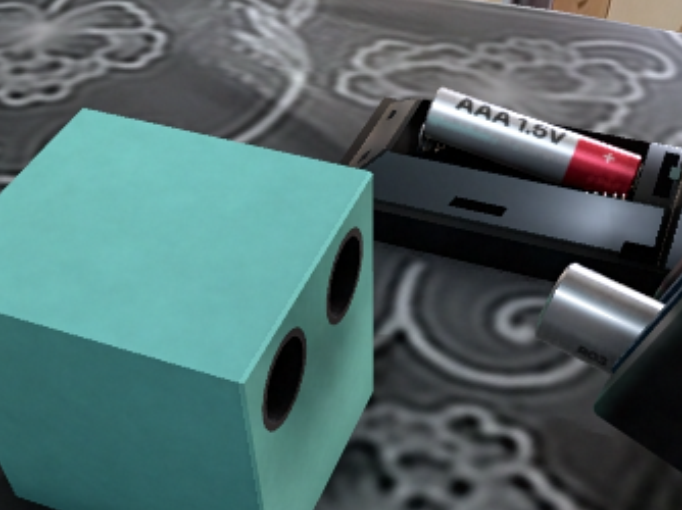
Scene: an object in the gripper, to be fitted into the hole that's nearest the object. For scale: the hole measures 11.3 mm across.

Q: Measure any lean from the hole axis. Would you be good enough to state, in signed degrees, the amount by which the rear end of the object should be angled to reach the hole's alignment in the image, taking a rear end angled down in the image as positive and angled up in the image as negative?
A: -11°
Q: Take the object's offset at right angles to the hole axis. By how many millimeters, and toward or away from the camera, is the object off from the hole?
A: 4.8 mm toward the camera.
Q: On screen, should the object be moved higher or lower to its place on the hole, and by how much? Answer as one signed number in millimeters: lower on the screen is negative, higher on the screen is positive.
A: -3.6 mm
